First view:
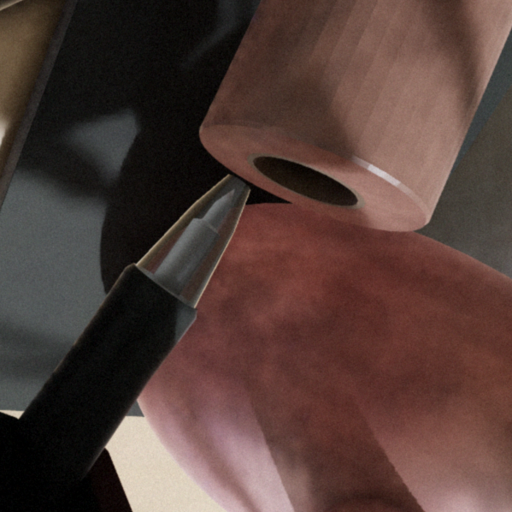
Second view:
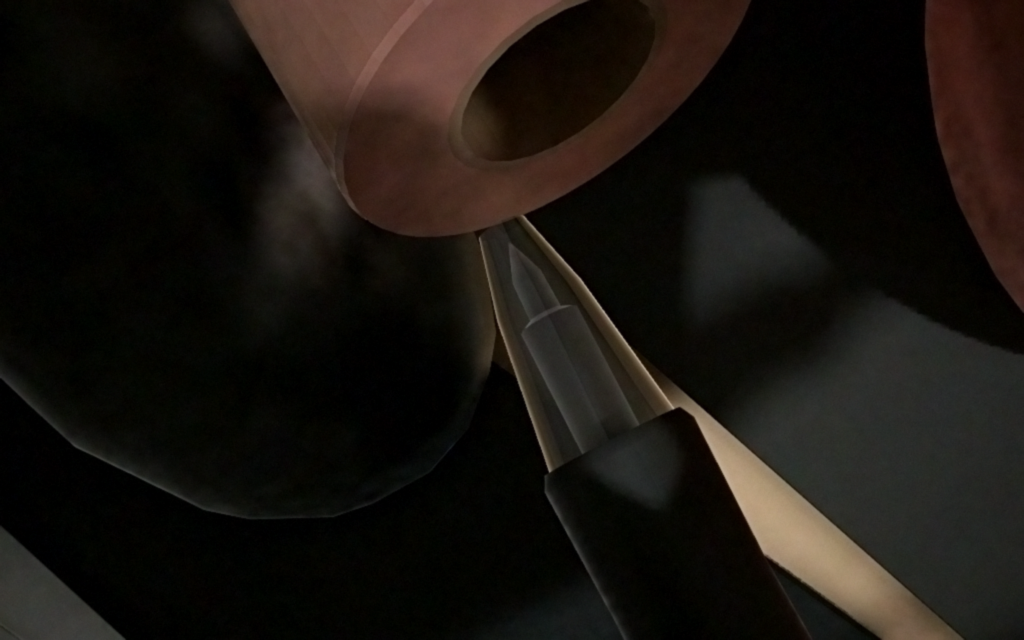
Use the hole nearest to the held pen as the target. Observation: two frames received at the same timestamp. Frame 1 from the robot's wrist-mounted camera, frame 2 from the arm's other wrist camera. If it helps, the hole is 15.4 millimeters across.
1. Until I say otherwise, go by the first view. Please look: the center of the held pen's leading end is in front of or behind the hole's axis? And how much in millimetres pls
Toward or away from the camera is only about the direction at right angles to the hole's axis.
5 mm in front
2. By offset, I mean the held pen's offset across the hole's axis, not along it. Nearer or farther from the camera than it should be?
nearer
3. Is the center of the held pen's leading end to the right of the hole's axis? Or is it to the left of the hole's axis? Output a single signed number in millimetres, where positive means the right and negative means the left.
-8
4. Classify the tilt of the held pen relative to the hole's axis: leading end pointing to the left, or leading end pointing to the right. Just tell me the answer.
right
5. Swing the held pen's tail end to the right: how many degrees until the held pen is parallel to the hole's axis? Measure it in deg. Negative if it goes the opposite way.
10
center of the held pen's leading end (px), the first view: [239, 182]
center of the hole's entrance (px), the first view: [303, 182]
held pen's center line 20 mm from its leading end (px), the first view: [151, 304]
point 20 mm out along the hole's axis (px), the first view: [245, 310]
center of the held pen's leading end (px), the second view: [501, 228]
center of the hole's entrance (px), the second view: [559, 84]
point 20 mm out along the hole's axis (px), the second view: [725, 316]
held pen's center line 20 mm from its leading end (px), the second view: [632, 482]
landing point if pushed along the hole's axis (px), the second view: [468, 176]
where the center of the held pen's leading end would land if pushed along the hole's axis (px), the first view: [254, 150]
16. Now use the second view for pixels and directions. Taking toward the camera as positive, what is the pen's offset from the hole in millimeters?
-3 mm
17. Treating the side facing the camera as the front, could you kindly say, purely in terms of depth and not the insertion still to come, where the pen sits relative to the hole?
Behind it
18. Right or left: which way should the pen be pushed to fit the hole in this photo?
It should be pushed to the right.
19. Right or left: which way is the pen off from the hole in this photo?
It's off to the left.
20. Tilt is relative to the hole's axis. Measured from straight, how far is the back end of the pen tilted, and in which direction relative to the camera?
8°, away from the camera
